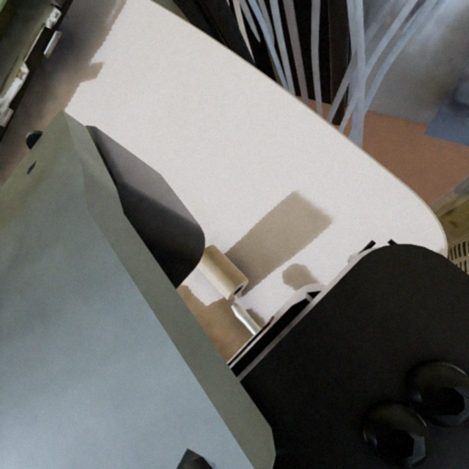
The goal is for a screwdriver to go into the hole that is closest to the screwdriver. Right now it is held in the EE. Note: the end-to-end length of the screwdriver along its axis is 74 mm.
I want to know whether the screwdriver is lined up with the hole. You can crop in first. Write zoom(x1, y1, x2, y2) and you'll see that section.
zoom(200, 260, 300, 360)
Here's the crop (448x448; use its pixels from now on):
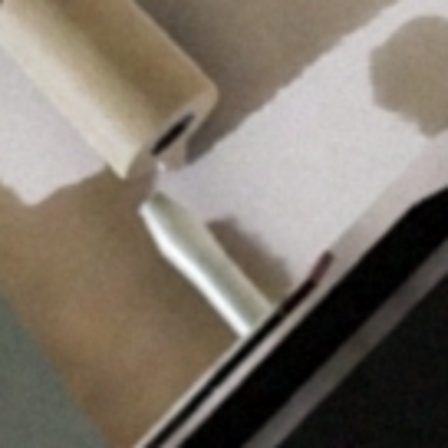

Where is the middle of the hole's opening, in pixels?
(172, 134)

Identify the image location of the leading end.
(150, 201)

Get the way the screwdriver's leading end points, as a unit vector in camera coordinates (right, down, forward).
[-0.66, -0.65, 0.36]

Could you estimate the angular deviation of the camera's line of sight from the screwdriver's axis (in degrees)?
79

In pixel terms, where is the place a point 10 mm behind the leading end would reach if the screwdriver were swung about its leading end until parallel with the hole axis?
(212, 270)

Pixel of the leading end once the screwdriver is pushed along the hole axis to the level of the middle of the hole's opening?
(135, 184)

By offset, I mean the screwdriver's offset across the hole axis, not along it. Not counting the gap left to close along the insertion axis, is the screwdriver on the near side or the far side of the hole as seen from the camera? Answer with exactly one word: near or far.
far

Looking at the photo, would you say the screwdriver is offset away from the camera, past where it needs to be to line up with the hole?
Yes

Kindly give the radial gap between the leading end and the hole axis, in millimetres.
8.4
